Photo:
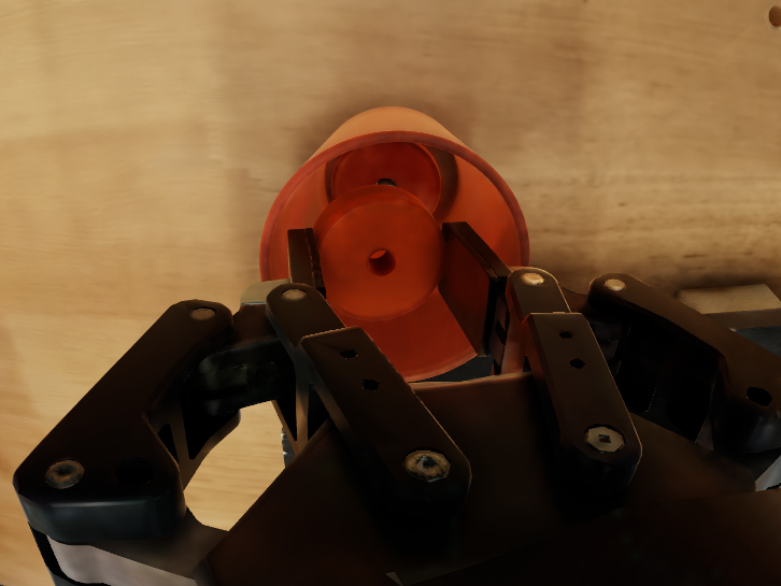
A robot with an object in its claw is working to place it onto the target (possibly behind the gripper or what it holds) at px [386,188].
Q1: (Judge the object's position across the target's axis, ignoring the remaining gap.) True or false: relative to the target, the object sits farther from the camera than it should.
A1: True

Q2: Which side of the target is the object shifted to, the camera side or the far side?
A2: The far side, 4.3 mm.

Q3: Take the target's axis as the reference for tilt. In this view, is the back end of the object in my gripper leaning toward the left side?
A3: No

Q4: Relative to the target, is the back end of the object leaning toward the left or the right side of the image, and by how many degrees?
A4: Toward the right side, 12.2 degrees

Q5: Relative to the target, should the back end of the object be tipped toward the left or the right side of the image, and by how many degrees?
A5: Toward the left side, 12.2 degrees

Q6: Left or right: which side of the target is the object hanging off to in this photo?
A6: left
